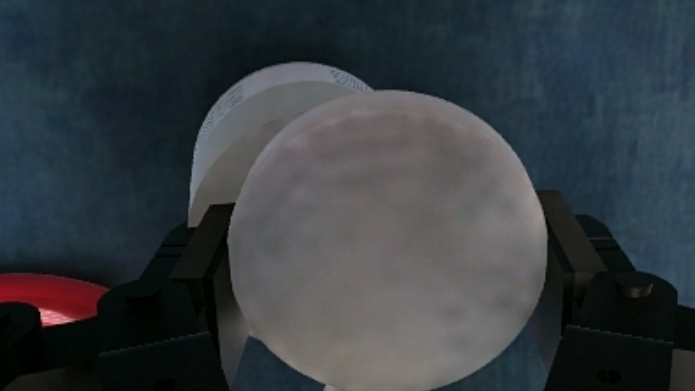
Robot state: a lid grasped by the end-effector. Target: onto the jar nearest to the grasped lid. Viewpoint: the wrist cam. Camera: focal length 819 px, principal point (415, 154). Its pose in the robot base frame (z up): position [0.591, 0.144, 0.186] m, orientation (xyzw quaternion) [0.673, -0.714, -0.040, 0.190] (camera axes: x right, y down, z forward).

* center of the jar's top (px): (320, 235)
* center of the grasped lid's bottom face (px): (388, 234)
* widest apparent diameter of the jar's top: 261 px
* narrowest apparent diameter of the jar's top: 234 px
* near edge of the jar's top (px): (275, 118)
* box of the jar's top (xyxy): [186, 110, 446, 349]
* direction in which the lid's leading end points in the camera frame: [-0.03, -0.35, 0.94]
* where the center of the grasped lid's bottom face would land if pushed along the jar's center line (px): (375, 206)
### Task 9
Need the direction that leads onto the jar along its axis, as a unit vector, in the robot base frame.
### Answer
[0.00, 0.00, -1.00]
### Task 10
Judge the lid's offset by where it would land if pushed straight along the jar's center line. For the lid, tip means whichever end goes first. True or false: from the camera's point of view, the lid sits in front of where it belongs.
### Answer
True
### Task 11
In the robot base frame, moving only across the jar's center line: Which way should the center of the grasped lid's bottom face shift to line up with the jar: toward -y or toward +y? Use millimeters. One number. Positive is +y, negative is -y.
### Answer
10.6
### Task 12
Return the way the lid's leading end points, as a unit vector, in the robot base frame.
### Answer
[0.02, -0.19, -0.98]
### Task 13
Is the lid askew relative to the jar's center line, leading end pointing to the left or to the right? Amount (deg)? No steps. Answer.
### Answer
right, 11°
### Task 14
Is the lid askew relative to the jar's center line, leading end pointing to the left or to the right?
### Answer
right
